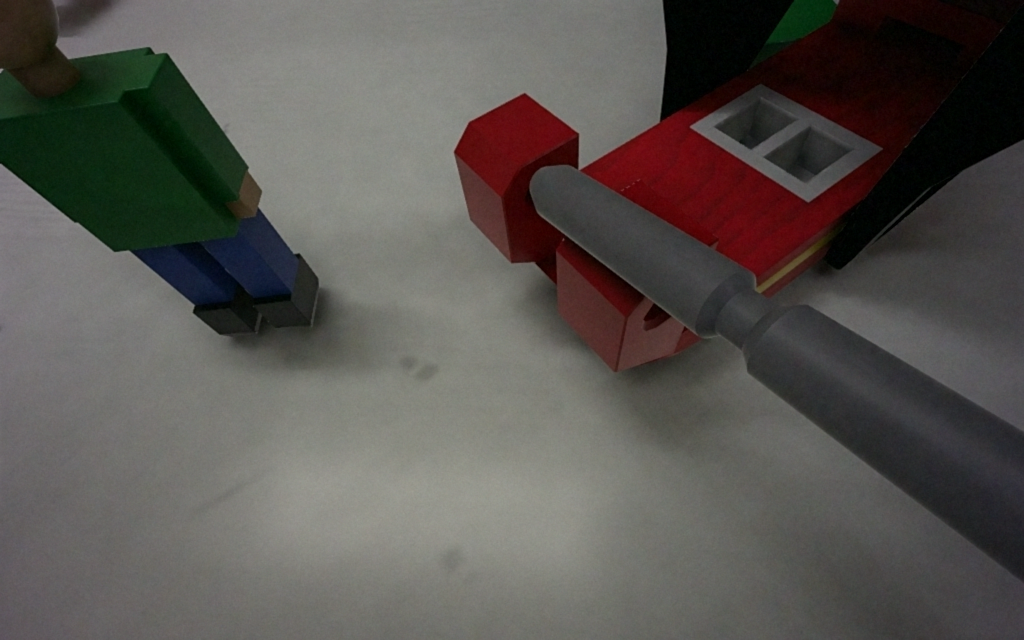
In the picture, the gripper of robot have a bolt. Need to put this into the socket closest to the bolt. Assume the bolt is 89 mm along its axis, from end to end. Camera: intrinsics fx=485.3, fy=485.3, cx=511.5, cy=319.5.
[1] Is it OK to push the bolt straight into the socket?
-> No. Tilt the bolt's tail end 5 degrees down in the image and 14 degrees away from the camera, pivoting on its leading end. Shift the bolt 0.9 mm down in the image and 11.0 mm away from the camera. Then push it straight in.
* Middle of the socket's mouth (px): x=547, y=194
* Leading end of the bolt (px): x=543, y=182
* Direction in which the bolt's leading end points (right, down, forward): [-0.49, -0.55, 0.68]
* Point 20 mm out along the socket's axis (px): x=627, y=266
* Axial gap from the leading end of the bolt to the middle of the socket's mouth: 5.8 mm
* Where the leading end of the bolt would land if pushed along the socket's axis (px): x=520, y=162
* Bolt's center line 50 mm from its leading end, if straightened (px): x=848, y=453
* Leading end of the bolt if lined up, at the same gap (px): x=568, y=213
